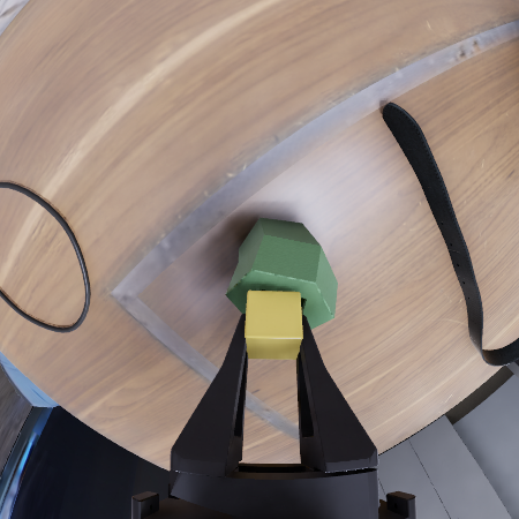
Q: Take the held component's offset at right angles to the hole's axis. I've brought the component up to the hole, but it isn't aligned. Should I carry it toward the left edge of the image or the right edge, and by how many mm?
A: The right edge, 3 mm

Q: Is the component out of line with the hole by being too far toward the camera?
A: Yes

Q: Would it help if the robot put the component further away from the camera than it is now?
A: Yes

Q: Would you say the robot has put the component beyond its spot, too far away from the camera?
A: No

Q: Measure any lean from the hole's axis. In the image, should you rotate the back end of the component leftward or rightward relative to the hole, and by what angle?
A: Leftward, 12.1°

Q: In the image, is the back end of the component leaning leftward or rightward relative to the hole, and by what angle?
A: Rightward, 12.1°

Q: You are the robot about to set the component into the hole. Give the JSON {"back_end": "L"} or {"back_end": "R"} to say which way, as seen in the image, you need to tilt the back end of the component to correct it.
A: {"back_end": "L"}
